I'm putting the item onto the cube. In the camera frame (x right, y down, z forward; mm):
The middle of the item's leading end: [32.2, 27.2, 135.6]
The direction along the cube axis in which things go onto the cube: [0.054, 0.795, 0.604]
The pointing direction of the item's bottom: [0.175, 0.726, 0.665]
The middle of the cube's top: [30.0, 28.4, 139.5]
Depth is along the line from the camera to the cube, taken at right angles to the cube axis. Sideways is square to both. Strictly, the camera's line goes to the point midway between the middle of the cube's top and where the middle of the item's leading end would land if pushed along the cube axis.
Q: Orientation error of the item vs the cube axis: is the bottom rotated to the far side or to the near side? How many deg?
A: 7 degrees to the far side
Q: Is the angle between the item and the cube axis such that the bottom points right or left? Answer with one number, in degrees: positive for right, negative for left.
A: 5
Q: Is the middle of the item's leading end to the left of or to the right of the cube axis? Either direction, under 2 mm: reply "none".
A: Right
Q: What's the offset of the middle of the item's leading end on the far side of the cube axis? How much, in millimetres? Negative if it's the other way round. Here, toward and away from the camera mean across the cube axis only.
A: -1.7
